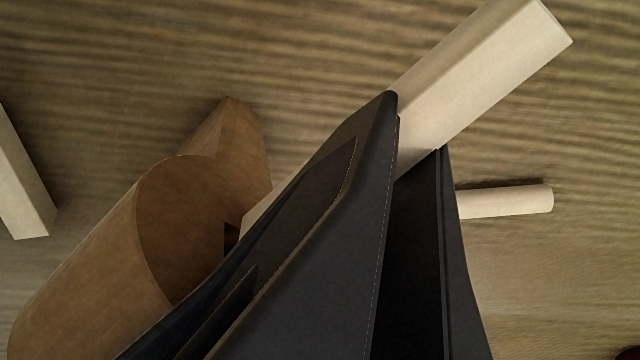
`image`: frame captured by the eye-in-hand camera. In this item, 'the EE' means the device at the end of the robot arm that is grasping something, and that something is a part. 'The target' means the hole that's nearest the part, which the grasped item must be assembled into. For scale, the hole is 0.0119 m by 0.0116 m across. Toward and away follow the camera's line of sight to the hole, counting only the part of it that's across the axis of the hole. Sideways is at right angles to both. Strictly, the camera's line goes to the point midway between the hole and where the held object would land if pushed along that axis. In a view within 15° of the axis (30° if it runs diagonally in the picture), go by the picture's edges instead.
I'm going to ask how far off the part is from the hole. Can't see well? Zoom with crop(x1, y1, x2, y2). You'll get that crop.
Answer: crop(180, 190, 290, 300)
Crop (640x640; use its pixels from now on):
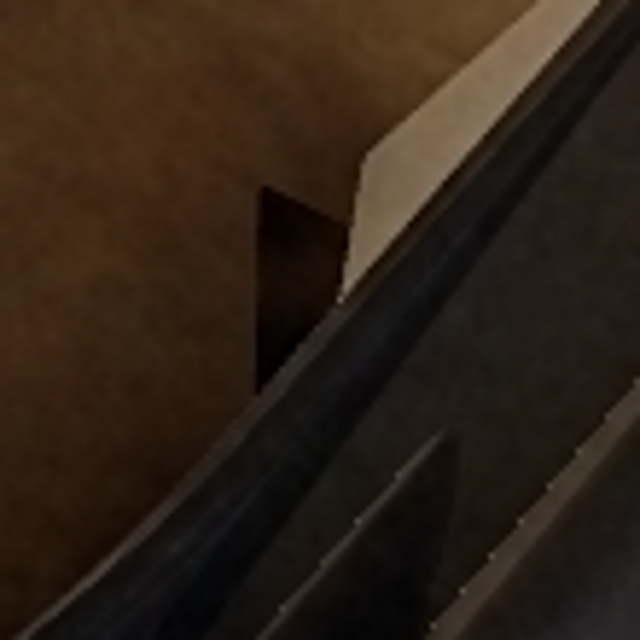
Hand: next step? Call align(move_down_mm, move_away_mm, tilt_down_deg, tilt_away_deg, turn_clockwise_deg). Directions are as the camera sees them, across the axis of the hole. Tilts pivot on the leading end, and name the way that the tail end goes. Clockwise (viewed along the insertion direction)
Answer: align(-0.3, -1.5, -1, -1, -8)
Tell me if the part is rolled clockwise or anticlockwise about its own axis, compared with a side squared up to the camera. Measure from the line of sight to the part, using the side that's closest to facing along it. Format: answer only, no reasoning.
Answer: anticlockwise
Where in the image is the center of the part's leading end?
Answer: (459, 329)
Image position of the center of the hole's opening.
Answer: (392, 374)
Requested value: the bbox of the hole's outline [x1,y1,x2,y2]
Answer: [253, 180, 529, 573]
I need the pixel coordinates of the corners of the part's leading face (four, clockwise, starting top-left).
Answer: (360, 152), (580, 302), (562, 512), (325, 358)
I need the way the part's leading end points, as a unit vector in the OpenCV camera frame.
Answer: [-0.68, 0.58, 0.43]
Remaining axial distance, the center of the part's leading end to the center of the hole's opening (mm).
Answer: 2.3 mm
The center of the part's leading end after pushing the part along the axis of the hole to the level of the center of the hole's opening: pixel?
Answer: (418, 364)
